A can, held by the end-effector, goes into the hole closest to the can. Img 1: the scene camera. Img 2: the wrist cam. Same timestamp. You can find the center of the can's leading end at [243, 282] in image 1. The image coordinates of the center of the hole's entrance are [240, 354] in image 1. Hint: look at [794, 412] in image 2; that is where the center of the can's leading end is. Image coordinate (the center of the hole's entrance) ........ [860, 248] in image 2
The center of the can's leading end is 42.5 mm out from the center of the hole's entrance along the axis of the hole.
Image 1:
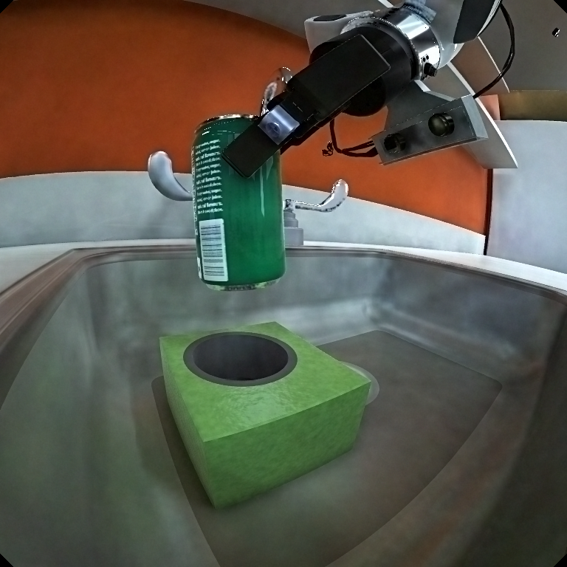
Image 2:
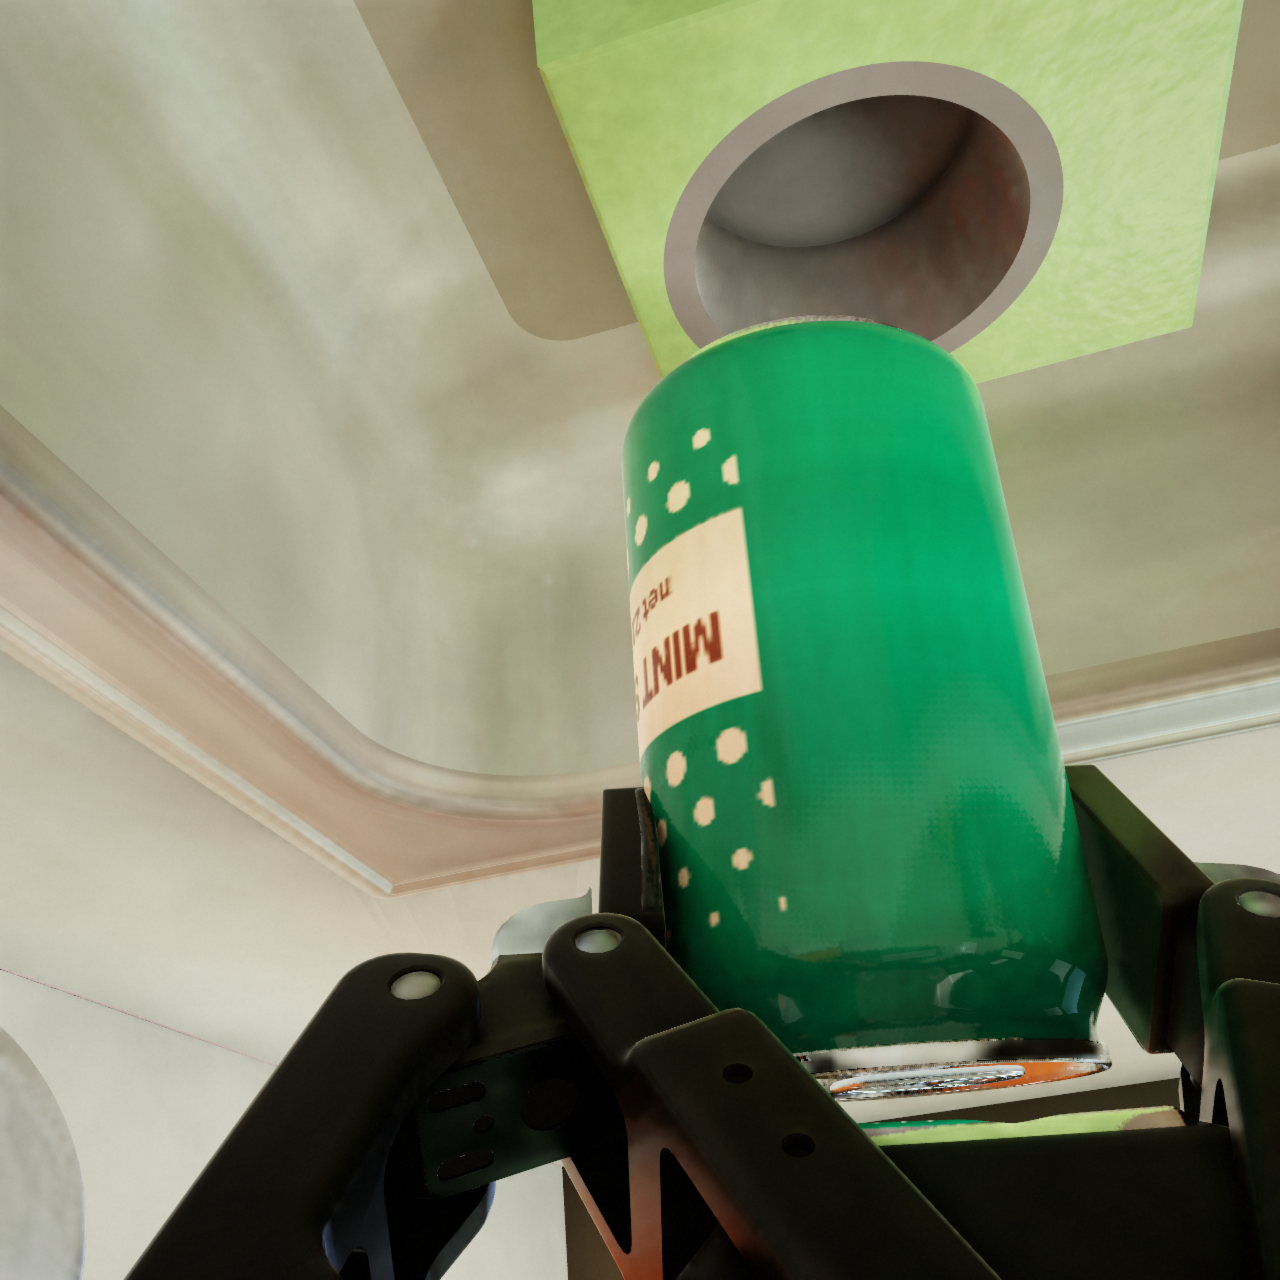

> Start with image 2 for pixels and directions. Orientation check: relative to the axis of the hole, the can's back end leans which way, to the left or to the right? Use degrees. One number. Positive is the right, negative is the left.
-4

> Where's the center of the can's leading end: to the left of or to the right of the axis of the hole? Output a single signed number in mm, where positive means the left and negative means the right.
18

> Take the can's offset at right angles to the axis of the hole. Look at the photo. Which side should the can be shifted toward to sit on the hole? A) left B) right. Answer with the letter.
B

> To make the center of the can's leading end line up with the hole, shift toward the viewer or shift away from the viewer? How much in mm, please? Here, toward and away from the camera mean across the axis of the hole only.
Away, 10 mm

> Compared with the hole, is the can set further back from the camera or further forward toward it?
Further forward

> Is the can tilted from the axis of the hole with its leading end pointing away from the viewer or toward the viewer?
Toward

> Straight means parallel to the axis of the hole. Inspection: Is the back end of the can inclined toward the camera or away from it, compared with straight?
The back end is inclined 6° away from the camera.
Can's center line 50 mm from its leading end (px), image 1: [238, 206]
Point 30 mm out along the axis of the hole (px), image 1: [241, 310]
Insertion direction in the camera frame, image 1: [-0.07, 0.97, 0.22]
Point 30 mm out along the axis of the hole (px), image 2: [894, 365]
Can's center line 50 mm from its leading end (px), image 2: [835, 695]
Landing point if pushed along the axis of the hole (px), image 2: [756, 238]
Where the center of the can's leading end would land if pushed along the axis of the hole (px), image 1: [241, 340]
